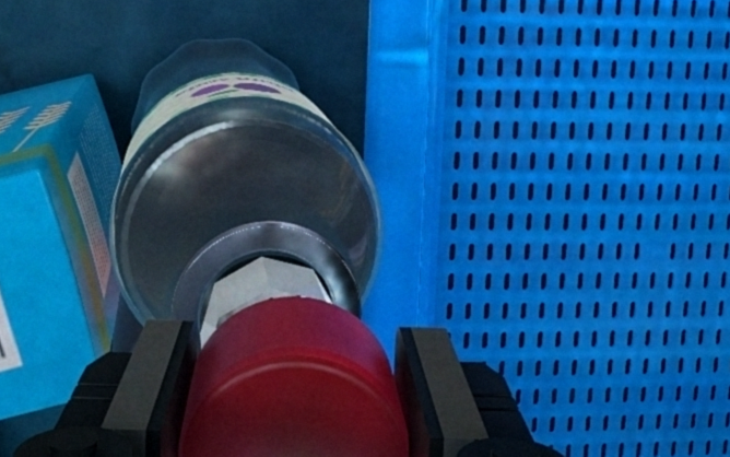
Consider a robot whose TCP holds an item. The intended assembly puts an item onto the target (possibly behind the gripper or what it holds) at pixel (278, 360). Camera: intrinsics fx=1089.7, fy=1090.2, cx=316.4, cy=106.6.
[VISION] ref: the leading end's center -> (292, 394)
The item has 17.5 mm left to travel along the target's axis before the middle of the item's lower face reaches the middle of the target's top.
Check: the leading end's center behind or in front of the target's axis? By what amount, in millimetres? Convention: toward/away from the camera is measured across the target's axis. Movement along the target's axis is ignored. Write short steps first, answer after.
Leading end at (292, 394), target at (278, 360)
Gap along the axis ≈ 17.5 mm
Pushed straight on, it lands at (281, 349)
Its miss has a component of 10.7 px toward the viewer
Scale that way ≈ 5.89 px/mm
Offset = 10.7 / 5.89 = 1.8 mm
So: in front, 1.8 mm
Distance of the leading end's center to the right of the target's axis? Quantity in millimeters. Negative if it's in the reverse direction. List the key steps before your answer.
Leading end at (292, 394), target at (278, 360)
Gap along the axis ≈ 17.5 mm
Pushed straight on, it lands at (281, 349)
Its miss has a component of 5.0 px to the right
Scale that way ≈ 6.26 px/mm
Offset = 5.0 / 6.26 = 0.8 mm
So: 0.8
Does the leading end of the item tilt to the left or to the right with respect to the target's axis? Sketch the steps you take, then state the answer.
Leading end at (292, 394)
10 mm back along its center line: (293, 425)
If it were straight, that would be at (300, 424)
The difference has a component of 6.9 px to the left
At about 7.42 px/mm, that's 6.9 / 7.42 = 0.9 mm
Its tail end leans asin(0.9 / 10) = 5° that way, so its leading end points to the right
So: right
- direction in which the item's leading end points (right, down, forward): [-0.03, -0.16, 0.99]
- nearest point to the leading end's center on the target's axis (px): (290, 407)
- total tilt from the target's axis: 5 deg
